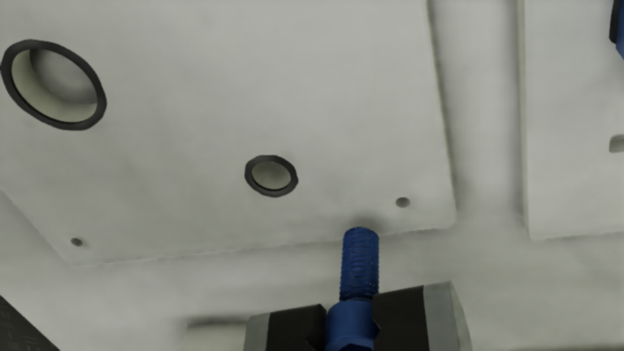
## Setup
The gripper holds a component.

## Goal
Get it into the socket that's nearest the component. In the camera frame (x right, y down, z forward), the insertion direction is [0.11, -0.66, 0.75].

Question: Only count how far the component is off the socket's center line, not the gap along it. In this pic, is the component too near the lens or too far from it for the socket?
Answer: Too far
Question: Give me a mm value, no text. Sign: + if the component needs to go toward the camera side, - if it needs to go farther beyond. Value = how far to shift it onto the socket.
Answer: 8
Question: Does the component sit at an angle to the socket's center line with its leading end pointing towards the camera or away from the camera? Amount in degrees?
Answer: 3.5 degrees towards
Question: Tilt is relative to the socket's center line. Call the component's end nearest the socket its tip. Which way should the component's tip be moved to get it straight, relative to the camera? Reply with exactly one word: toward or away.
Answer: away
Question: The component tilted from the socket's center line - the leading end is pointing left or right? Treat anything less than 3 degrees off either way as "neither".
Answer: neither
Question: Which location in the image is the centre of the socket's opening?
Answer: [271, 176]
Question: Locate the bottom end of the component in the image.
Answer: [361, 237]
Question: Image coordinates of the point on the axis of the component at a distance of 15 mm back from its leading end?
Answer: [359, 294]
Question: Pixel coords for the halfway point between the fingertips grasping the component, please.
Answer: [356, 305]
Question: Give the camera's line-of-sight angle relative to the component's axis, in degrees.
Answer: 51.6
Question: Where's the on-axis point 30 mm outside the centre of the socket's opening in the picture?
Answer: [243, 283]
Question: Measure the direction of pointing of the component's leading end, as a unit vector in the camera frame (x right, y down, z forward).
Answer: [0.10, -0.70, 0.70]
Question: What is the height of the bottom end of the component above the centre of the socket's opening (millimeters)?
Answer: 7
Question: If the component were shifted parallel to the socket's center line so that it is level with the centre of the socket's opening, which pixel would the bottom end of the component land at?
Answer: [362, 215]
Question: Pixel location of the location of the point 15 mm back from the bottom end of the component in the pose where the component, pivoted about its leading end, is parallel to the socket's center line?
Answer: [358, 291]
